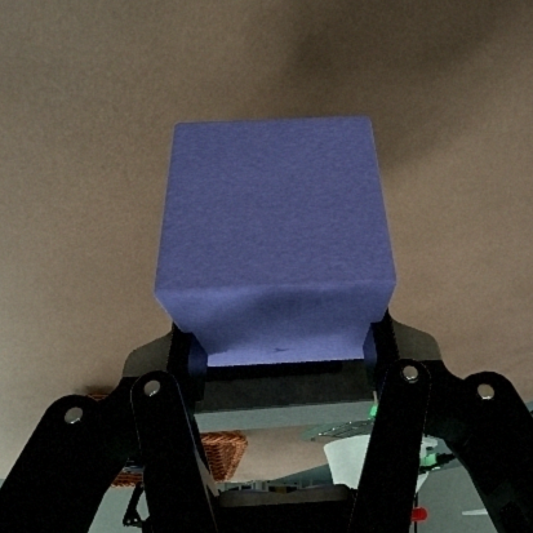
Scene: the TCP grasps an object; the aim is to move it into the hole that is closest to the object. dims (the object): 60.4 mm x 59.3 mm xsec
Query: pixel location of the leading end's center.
(285, 292)
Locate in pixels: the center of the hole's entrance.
(267, 312)
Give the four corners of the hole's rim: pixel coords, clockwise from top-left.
(203, 262), (329, 254), (343, 371), (193, 382)
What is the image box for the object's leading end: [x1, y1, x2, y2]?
[206, 228, 368, 367]
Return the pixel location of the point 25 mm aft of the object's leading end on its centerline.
(282, 261)
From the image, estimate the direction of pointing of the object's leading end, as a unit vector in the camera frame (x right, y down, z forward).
[0.00, 0.45, 0.89]
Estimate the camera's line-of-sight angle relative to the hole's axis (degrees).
29
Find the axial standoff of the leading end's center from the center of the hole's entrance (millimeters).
20.7
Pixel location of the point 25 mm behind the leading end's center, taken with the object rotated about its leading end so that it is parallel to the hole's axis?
(280, 255)
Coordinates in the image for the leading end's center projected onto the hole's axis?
(262, 288)
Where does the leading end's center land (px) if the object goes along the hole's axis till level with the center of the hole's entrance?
(288, 316)
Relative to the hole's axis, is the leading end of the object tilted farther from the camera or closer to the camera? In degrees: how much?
6 degrees farther
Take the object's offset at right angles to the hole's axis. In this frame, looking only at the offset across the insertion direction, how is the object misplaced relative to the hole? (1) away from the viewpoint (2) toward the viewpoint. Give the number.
2
